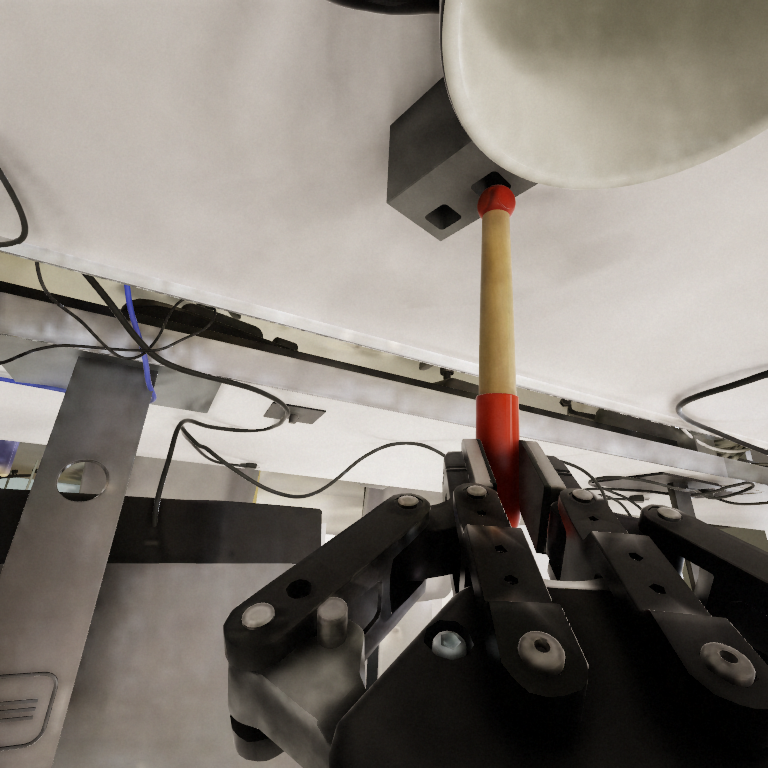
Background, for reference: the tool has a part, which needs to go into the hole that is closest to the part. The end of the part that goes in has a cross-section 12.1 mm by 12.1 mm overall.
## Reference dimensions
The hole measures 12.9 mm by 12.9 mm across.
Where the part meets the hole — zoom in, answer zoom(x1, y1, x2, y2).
zoom(410, 170, 550, 310)
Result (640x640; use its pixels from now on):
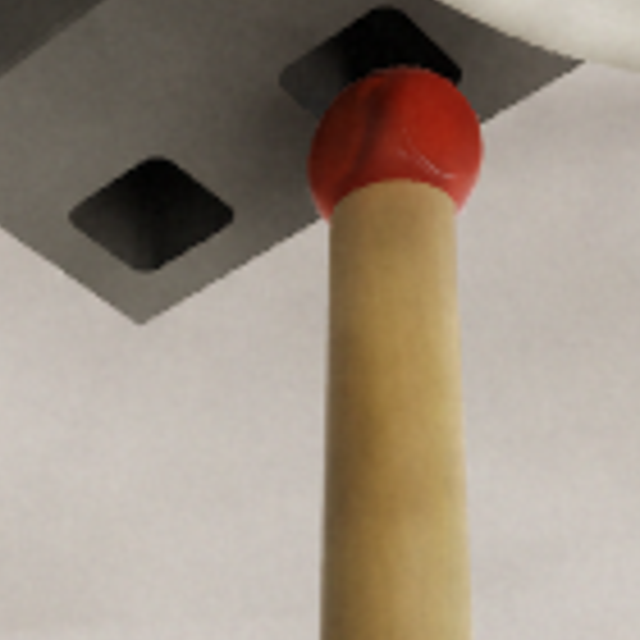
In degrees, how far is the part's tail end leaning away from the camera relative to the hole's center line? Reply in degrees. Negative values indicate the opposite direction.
8
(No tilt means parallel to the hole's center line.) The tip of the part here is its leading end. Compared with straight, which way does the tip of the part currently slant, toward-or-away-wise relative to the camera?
Toward the camera
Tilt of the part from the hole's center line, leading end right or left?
Right
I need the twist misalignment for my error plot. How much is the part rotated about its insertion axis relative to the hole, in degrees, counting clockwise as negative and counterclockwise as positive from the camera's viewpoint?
14°
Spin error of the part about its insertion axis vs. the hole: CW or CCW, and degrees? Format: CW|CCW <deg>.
CCW 14
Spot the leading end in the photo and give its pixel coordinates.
(394, 95)
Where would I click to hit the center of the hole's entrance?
(369, 77)
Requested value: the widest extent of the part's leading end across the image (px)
133 px
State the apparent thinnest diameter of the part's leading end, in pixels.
79 px
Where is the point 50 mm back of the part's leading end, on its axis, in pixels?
(396, 615)
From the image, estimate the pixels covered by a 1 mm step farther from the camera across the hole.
8.2
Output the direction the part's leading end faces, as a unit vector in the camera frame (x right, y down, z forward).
[0.05, -0.98, 0.21]
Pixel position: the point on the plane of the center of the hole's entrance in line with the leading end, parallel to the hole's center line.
(392, 74)
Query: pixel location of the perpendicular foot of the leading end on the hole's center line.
(370, 98)
